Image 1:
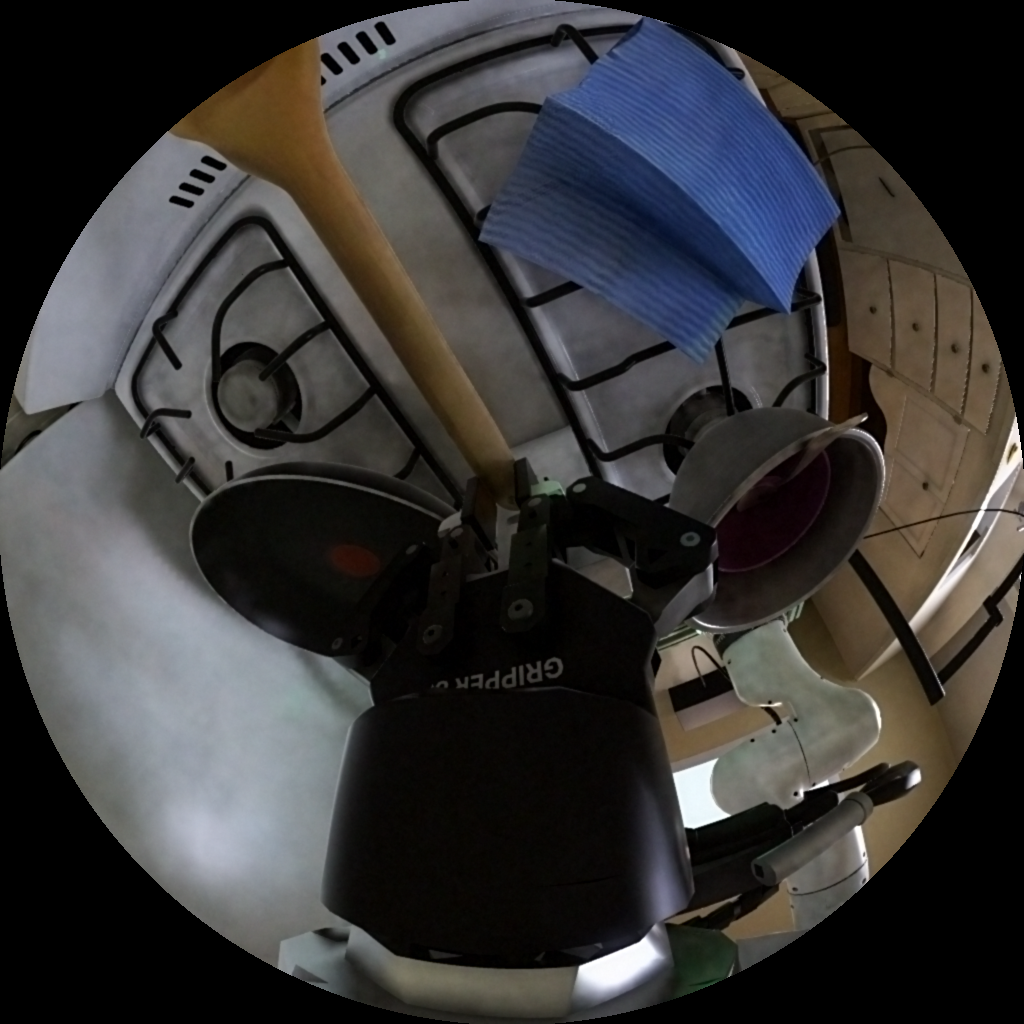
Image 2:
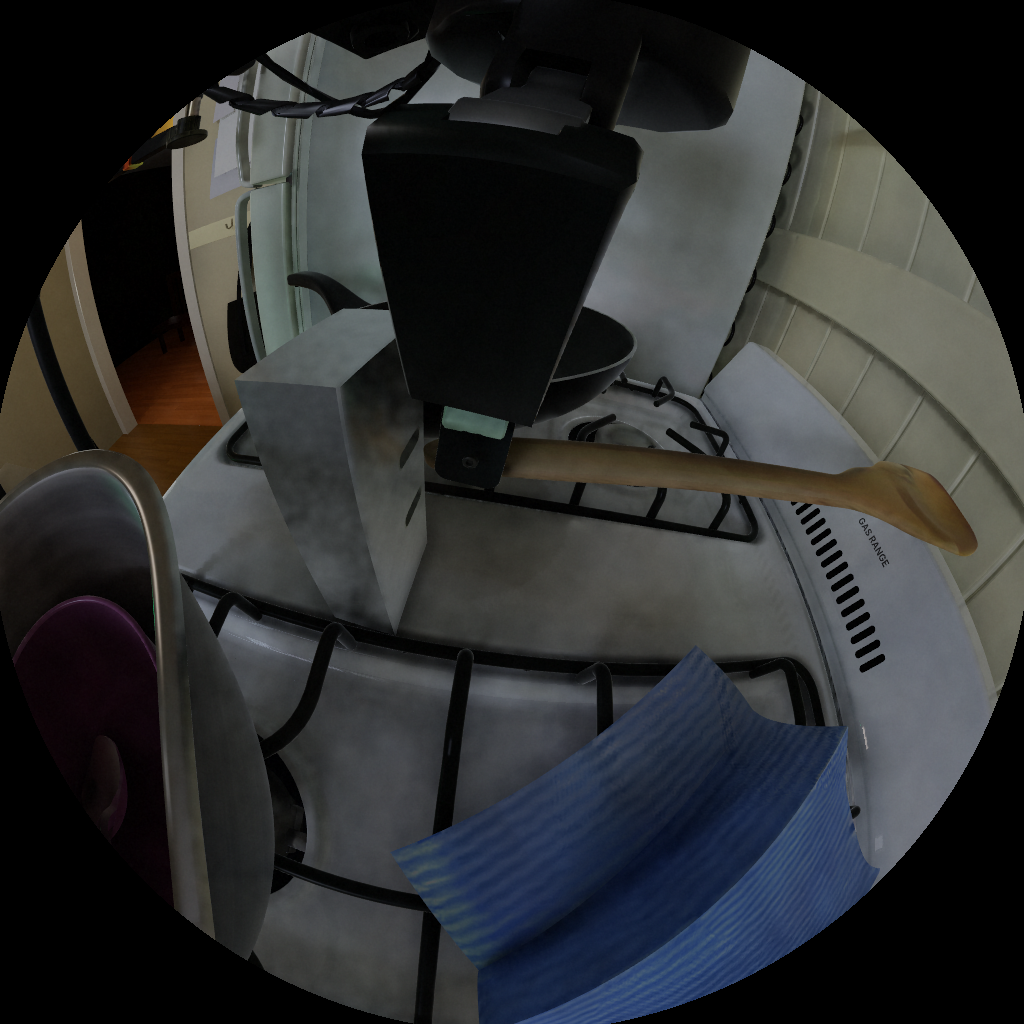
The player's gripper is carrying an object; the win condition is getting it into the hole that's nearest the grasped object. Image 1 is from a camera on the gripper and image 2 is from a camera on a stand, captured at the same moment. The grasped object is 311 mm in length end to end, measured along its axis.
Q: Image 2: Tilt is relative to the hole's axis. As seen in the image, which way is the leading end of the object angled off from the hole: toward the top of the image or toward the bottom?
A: bottom
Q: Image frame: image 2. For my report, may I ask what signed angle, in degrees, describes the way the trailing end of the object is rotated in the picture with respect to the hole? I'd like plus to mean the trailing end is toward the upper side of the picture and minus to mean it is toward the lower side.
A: +8°
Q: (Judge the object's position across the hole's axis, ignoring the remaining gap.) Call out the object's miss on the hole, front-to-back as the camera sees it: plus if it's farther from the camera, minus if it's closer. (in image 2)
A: +1.6 mm
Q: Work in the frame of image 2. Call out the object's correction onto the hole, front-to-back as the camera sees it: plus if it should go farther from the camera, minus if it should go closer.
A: -1.6 mm
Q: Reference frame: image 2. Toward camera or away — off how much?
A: 1.6 mm away from the camera.
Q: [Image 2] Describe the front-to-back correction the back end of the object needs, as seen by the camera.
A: Leaning away from the camera
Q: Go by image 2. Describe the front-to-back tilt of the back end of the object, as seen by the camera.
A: Leaning toward the camera
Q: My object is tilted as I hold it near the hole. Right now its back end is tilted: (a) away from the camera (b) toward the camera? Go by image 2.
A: b
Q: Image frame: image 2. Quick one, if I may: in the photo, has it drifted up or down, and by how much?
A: Down, 0.8 mm
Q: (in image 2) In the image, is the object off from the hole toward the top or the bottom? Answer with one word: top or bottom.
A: bottom
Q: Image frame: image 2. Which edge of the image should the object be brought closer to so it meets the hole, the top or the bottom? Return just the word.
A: top
